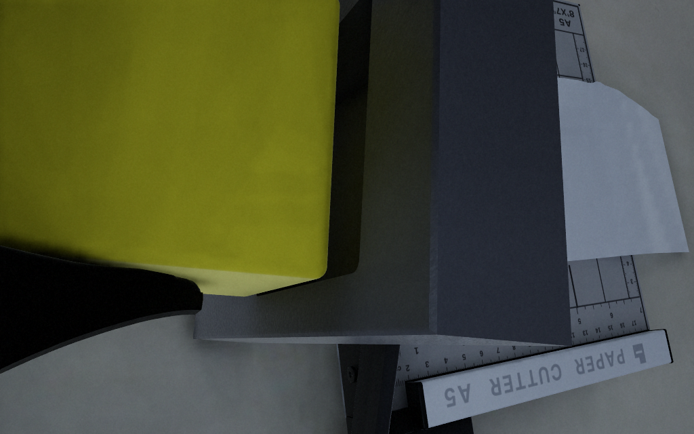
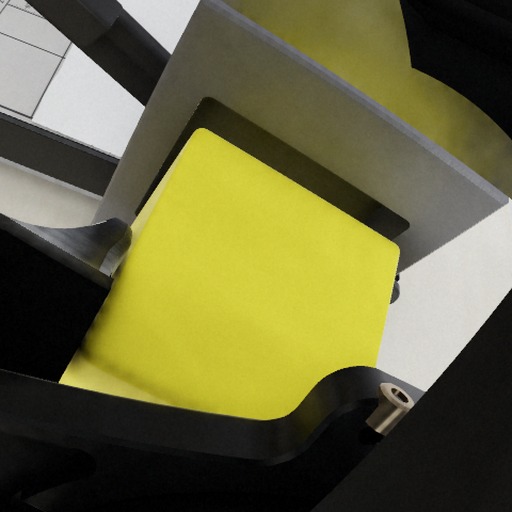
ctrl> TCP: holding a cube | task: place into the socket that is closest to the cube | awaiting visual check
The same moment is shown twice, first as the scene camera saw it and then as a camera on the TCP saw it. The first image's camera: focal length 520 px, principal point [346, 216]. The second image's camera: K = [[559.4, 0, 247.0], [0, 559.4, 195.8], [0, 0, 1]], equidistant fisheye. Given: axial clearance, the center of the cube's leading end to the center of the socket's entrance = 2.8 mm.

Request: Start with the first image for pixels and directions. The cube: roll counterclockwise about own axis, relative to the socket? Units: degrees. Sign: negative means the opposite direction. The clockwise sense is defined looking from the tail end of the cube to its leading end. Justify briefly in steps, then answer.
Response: Across its leading end, its midline runs from [281, 289] to [297, 60]
Matched to the socket, that would run from [282, 289] to [296, 61]
So it's rolled about 1° clockwise
Final answer: -1

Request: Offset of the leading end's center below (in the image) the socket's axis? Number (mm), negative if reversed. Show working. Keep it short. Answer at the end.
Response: Leading end at [289, 169], socket at [305, 163]
Gap along the axis ≈ 2.8 mm
Pushed straight in, it lands at [300, 171]
Its miss has a component of 9.4 px down in the image
Scale that way ≈ 3.99 px/mm
Offset = 9.4 / 3.99 = 2.4 mm
Final answer: +2.4

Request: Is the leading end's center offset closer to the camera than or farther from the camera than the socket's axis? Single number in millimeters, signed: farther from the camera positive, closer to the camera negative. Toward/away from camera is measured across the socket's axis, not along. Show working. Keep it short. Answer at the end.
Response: The first image: leading end at [289, 169], socket at [305, 163]
The second image: leading end at [253, 234], socket at [257, 219]
Let g be the gap along the axis, d the offset away from the first image's camera, and s the offset downward in the first image
s ≈ 2.3 mm
In the first image it looks 3.6 mm out along the axis: 0.94 g + 0.34 d = 3.6
In the second image it looks 0.3 mm across the axis (right is positive): -0.58 d + 0.81 s = 0.3
Solving: g = 2.9 mm, d = 2.7 mm
Final answer: +2.7

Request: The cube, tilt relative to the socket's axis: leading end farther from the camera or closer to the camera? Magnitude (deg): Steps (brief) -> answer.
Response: If it were straight, the cube would be seen about 72° from end-on
It's seen about 74° from end-on
Its tail end leans 74 - 72 = 2° farther from the camera, so its leading end points closer to the camera
Final answer: closer, 2°

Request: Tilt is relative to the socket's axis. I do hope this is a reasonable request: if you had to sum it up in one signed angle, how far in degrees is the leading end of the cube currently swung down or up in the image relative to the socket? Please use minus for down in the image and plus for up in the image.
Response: +2°

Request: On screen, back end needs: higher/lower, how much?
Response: Higher, 2°
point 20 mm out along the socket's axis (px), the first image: [226, 144]
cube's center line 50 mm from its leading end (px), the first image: [66, 130]
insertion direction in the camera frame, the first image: [0.89, 0.17, 0.43]
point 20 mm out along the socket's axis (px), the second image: [234, 276]
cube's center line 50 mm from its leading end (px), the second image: [190, 395]
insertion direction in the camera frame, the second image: [0.31, -0.72, 0.63]
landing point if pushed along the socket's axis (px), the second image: [256, 227]

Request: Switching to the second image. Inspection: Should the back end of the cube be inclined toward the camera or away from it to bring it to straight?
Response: The back end should be inclined 3° toward the camera.
